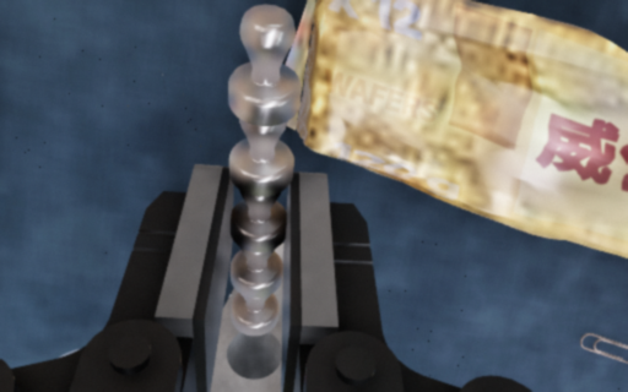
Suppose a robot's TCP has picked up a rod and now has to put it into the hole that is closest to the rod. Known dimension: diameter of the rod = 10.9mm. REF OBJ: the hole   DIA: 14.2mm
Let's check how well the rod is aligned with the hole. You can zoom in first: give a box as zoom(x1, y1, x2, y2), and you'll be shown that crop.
zoom(140, 162, 370, 392)
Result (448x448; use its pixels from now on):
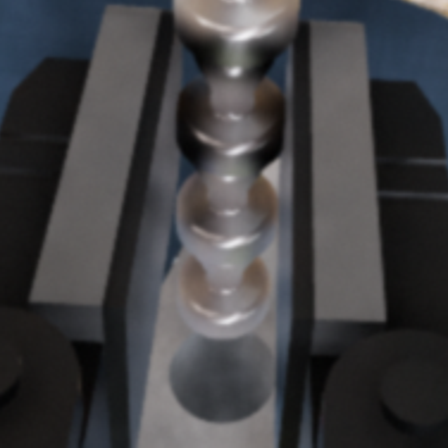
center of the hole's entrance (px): [223, 372]
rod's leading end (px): [223, 300]
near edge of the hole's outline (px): [222, 423]
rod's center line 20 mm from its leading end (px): [227, 203]
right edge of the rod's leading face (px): [269, 301]
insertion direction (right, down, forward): [-0.08, 0.67, 0.74]
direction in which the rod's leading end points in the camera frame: [-0.10, 0.67, 0.74]
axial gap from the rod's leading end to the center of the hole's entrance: 21 mm
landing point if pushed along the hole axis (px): [221, 383]
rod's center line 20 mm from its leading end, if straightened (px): [225, 201]
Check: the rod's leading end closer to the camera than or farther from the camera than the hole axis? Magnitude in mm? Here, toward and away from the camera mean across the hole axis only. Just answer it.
2 mm closer
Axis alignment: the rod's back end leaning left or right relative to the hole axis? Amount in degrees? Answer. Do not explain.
1 deg right
